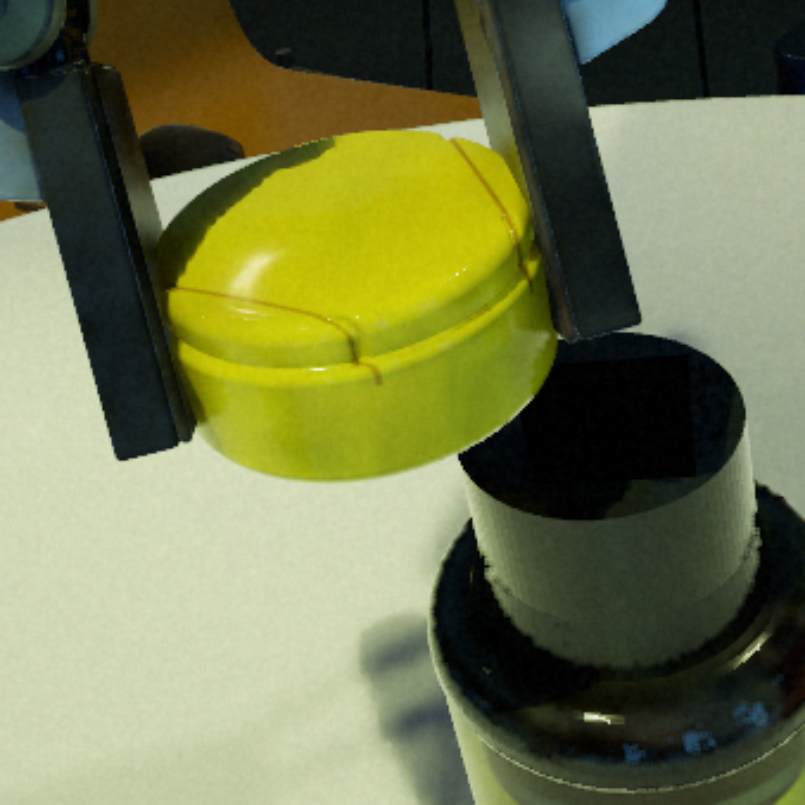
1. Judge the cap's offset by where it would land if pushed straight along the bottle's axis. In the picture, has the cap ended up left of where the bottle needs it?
Yes
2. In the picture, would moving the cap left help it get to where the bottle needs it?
No
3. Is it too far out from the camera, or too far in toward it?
Too far in toward the camera, 4 mm.
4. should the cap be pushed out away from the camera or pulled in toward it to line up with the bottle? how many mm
pushed out away from the camera, 4 mm
